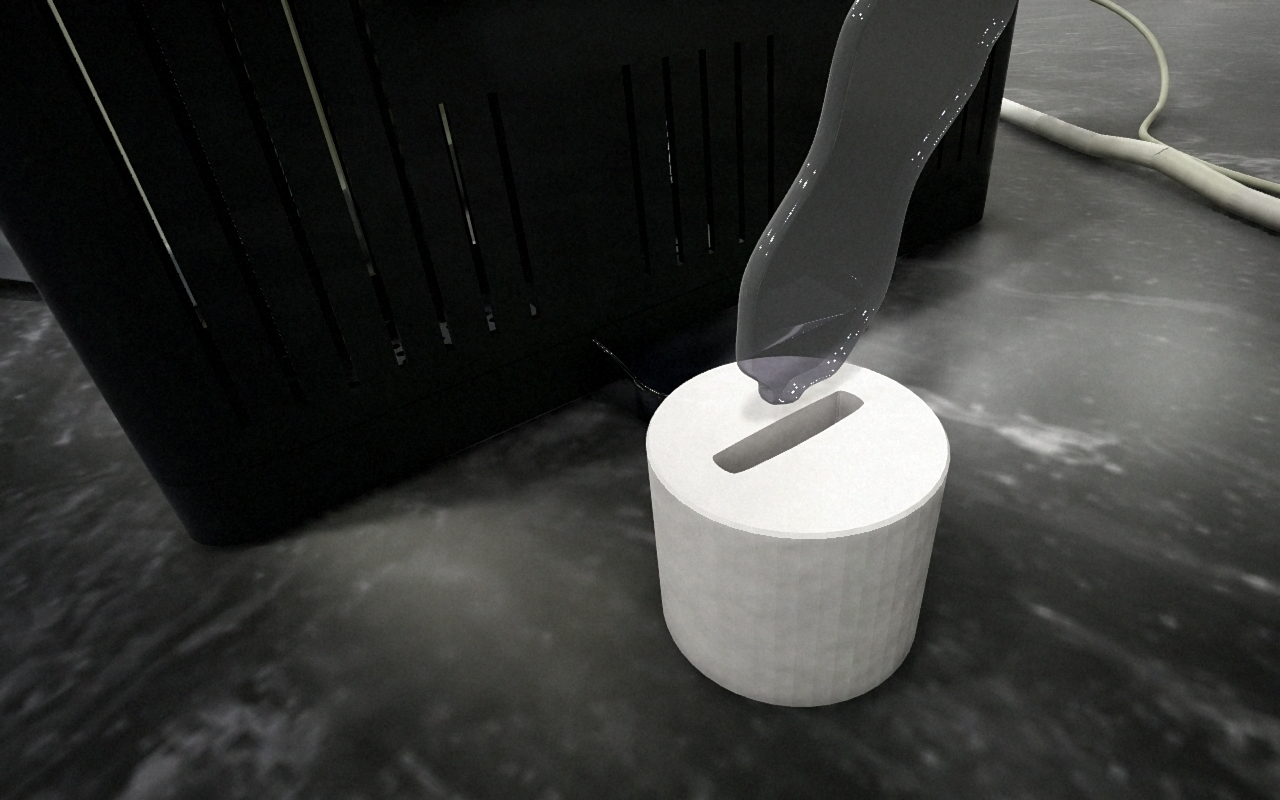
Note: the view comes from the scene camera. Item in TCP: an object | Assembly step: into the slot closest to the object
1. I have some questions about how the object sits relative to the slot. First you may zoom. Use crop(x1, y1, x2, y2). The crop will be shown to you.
crop(480, 0, 1210, 730)
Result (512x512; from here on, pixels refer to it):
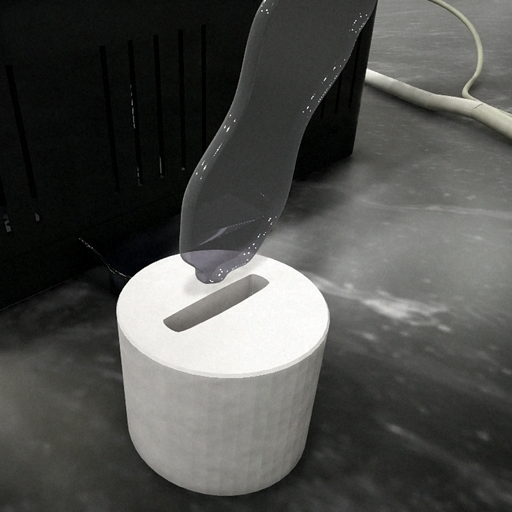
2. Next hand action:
Tilt the object's rear end 20 deg left and 13 deg closer to the camera, pivoting on its leading end. Shift the object 0.25 cm right and 0.36 cm closer to the camera. Then push it straight in.
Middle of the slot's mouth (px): [218, 301]
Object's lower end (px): [207, 282]
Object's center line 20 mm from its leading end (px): [246, 191]
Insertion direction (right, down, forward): [0.09, 0.83, 0.56]
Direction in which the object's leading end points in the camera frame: [-0.29, 0.86, 0.41]
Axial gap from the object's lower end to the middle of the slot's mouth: 0.21 cm
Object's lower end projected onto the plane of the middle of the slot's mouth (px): [206, 290]
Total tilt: 23 deg
